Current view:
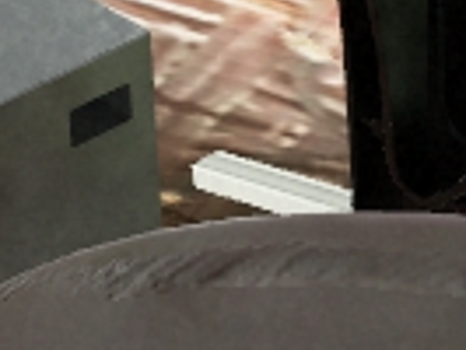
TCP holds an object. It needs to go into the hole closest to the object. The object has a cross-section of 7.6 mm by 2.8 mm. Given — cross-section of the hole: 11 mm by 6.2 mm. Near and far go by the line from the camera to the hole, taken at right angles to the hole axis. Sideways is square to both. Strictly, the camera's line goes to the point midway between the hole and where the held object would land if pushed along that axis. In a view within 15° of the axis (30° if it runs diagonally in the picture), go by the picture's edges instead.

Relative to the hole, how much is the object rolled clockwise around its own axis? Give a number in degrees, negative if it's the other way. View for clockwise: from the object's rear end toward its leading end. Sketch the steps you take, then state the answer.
Across its leading end, its midline runs from [202, 159] to [205, 177]
Matched to the hole, that would run from [202, 158] to [205, 177]
So it's rolled about 1° counterclockwise
Answer: -1

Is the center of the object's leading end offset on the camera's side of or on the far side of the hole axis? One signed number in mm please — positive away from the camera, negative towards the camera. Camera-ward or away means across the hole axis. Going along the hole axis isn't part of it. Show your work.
Leading end at [204, 168], hole at [100, 115]
Gap along the axis ≈ 17.7 mm
Pushed straight in, it lands at [120, 118]
Its miss has a component of 19.1 px away from the camera
Scale that way ≈ 4.85 px/mm
Offset = 19.1 / 4.85 = 3.9 mm
Answer: 3.9

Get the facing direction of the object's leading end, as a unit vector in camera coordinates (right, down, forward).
[-0.66, -0.23, 0.72]

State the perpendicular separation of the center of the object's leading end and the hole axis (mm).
4.1 mm
